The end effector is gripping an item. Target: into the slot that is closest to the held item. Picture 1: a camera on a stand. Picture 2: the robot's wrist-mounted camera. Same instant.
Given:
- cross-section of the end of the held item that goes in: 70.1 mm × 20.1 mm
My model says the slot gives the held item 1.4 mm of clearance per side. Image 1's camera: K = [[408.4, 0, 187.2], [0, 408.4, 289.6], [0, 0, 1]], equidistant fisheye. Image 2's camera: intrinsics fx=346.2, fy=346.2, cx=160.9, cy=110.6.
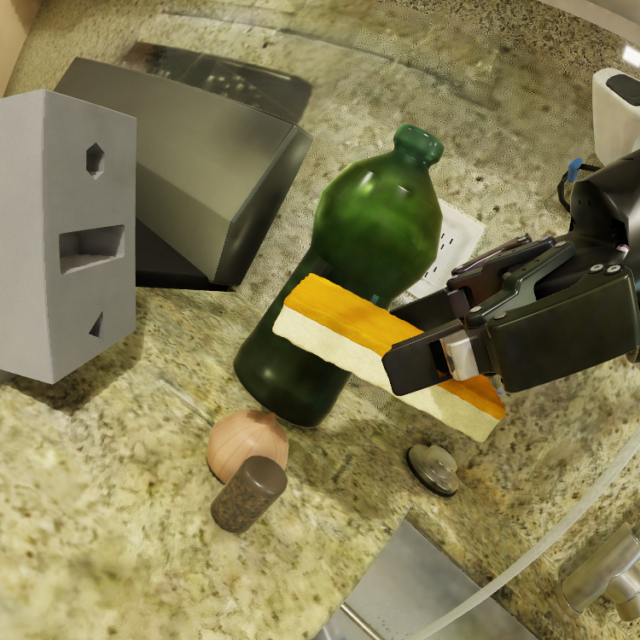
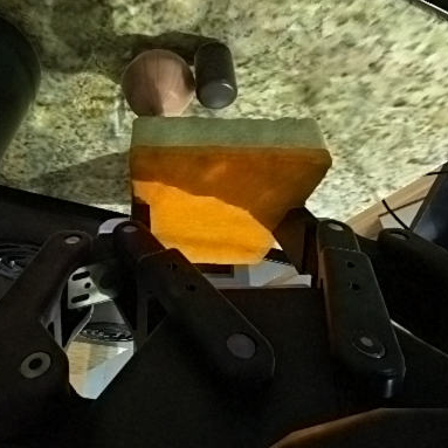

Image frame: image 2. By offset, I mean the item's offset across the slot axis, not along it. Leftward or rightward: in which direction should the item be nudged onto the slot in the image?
Leftward
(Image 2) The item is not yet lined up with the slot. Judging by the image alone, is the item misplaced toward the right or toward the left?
Toward the right
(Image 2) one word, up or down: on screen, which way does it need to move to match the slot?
down
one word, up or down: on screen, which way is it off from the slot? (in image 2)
up
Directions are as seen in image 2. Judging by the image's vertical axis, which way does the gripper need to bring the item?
Down
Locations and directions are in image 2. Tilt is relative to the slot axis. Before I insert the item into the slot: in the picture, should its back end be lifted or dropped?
Dropped
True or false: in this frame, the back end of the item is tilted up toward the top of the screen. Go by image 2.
True
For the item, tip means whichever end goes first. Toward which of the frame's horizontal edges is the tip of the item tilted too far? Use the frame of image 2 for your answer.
Toward the bottom edge
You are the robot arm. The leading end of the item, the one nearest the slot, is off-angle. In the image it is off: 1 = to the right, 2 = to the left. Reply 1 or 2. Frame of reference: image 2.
2
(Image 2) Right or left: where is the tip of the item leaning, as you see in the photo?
left
